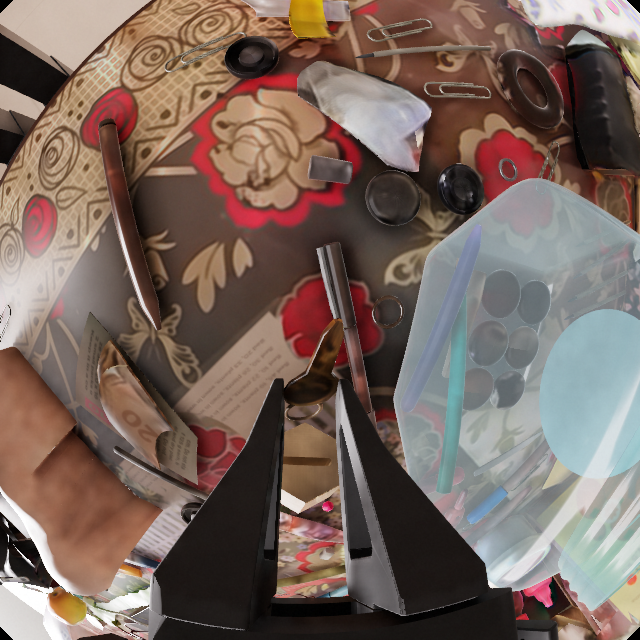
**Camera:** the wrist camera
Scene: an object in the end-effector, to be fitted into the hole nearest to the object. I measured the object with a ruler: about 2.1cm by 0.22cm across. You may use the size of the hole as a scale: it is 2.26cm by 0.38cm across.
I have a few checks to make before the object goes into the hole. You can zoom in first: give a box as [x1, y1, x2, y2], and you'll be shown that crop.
[200, 290, 430, 520]
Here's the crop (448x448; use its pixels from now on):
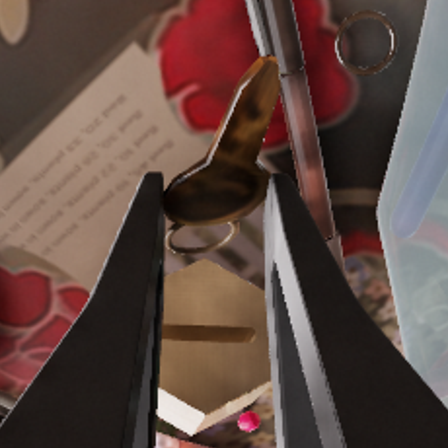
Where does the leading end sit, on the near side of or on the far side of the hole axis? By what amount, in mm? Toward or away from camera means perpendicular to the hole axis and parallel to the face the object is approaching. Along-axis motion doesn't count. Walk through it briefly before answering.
Leading end at (194, 252), hole at (205, 333)
Gap along the axis ≈ 12.3 mm
Pushed straight in, it lands at (189, 274)
Its miss has a component of 53.3 px to the far side
Scale that way ≈ 4.11 px/mm
Offset = 53.3 / 4.11 = 13.0 mm
Final answer: Far side, 13.0 mm
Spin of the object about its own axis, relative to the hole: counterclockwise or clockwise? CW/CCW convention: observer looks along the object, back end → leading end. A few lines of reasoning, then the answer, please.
Across its leading end, its midline runs from (173, 254) to (214, 250)
Matched to the hole, that would run from (172, 250) to (215, 254)
So it's rolled about 12° counterclockwise
Final answer: Counterclockwise
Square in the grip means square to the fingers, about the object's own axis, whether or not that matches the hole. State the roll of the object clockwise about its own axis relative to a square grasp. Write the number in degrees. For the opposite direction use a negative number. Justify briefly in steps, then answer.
Across its leading end, its midline runs from (173, 254) to (214, 250)
Square in the fingers, that would run from (172, 250) to (215, 254)
So it's rolled about 13° counterclockwise
Final answer: -13
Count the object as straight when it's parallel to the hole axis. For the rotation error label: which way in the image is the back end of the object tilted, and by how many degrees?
Right, 5°
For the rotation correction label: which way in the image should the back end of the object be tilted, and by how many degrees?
Left, 5°
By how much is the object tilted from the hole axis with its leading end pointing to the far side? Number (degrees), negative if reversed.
-7
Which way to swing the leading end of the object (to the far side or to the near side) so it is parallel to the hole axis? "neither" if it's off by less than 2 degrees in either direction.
Far side
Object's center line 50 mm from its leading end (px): (259, 85)
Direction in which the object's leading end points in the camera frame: [-0.24, 0.74, 0.63]
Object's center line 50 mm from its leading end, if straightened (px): (224, 108)
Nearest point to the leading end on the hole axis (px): (211, 316)
